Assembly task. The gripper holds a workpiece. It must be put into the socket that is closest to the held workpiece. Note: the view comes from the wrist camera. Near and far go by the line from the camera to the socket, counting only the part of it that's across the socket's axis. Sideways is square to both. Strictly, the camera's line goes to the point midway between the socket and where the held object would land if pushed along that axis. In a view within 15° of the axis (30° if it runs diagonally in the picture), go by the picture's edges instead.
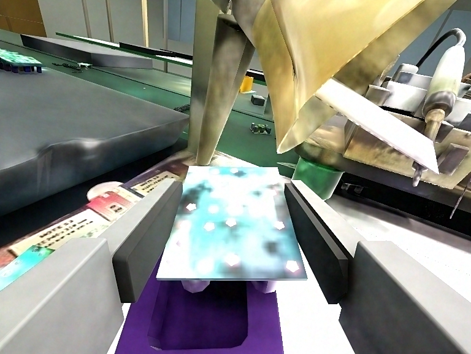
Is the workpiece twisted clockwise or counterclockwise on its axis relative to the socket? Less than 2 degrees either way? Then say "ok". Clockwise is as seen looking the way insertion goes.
ok
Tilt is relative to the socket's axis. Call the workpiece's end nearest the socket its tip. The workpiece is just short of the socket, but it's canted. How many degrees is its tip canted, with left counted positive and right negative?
+10°
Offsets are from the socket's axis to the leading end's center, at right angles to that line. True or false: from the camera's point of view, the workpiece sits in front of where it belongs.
False
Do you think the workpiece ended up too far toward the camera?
No
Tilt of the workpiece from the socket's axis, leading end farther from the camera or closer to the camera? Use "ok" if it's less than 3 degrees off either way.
ok
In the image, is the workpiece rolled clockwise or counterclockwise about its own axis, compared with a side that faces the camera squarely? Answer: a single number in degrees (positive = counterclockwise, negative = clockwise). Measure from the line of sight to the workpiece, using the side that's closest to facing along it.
-1
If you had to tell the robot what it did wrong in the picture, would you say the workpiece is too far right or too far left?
I'd say it's too far right.
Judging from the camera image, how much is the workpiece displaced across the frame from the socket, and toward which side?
17.2 mm toward the right
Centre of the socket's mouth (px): [203, 272]
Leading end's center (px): [232, 234]
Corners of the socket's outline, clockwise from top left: [174, 224], [244, 219], [248, 349], [143, 350]
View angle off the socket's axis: 26 degrees
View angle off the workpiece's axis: 35 degrees
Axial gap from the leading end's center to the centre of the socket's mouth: 8.2 mm
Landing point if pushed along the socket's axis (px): [234, 243]
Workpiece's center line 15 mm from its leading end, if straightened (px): [226, 214]
